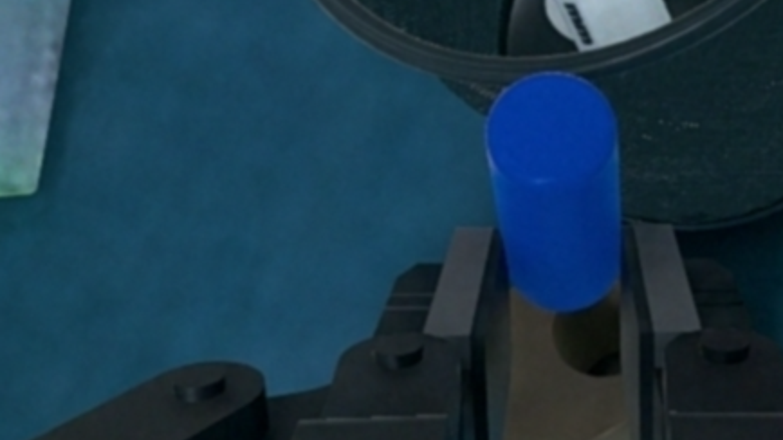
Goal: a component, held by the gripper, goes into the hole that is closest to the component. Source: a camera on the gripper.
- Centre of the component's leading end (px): (563, 255)
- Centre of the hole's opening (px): (605, 327)
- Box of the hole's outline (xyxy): [552, 279, 659, 377]
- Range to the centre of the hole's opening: 19.1 cm
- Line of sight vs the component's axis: 19.6°
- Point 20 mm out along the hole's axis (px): (583, 263)
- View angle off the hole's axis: 29.2°
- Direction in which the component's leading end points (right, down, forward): [0.04, 0.42, 0.91]
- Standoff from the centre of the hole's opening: 26 mm
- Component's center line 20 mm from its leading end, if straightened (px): (534, 175)
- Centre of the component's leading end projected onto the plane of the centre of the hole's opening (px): (595, 341)
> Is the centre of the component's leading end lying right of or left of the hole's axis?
Left
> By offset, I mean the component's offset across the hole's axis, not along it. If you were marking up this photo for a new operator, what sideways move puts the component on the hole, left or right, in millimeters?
Right, 2 mm
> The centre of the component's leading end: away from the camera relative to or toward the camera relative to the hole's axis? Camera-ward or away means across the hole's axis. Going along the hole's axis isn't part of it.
Toward
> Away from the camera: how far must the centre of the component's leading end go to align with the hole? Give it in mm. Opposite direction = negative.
2
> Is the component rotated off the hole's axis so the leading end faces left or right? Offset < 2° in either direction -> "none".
Left
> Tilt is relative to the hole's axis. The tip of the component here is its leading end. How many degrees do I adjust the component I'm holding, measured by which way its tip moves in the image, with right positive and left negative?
4.9°
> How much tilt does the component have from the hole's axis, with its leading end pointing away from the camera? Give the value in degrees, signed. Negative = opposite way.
14.0
